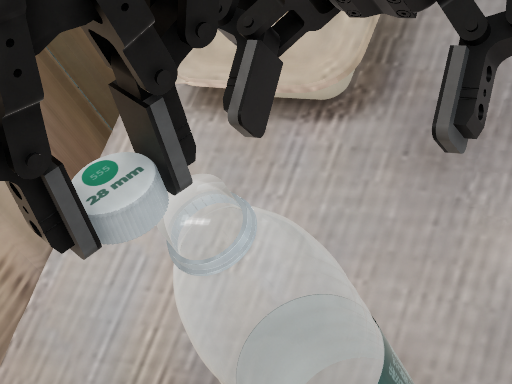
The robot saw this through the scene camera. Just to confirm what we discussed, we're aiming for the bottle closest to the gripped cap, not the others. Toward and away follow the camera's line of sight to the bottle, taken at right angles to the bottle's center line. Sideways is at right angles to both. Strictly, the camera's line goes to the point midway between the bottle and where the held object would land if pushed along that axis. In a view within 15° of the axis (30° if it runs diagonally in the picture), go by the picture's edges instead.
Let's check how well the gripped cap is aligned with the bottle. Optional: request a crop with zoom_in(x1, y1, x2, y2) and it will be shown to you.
zoom_in(40, 104, 320, 384)
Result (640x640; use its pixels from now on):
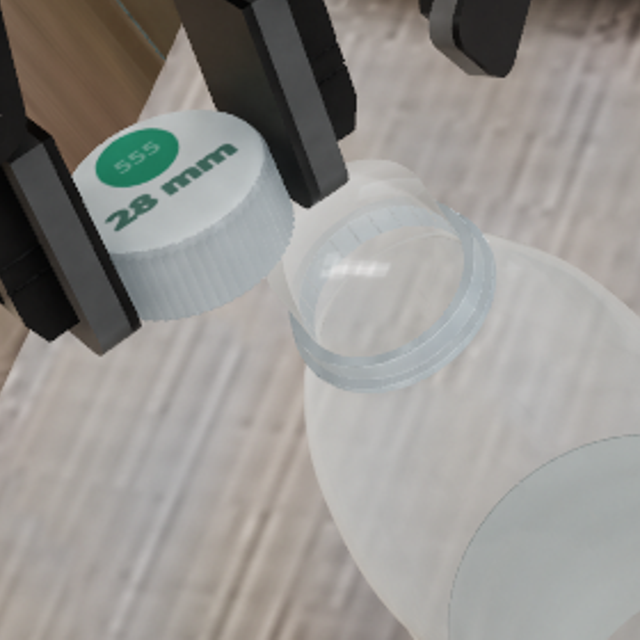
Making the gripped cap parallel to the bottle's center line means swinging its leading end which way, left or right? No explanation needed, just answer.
Right
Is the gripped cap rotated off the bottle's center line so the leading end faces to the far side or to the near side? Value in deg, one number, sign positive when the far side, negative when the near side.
-6
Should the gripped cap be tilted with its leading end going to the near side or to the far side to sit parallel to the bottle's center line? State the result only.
Far side
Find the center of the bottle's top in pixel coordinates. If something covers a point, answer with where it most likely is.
x=345, y=233
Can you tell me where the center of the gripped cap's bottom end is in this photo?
x=191, y=245
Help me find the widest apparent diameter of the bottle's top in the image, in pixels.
184 px
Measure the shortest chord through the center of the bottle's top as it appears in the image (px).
133 px
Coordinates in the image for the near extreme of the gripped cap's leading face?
x=235, y=301
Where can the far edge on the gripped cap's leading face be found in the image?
x=149, y=192
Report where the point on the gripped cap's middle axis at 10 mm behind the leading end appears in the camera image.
x=169, y=194
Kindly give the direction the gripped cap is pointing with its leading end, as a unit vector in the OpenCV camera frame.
[0.24, 0.73, 0.64]
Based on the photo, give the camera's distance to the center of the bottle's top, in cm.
37.0 cm
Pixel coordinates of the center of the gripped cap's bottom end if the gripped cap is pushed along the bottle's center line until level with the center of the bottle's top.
x=209, y=267
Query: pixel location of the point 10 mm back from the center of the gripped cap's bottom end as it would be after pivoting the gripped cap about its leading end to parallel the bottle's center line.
x=158, y=206
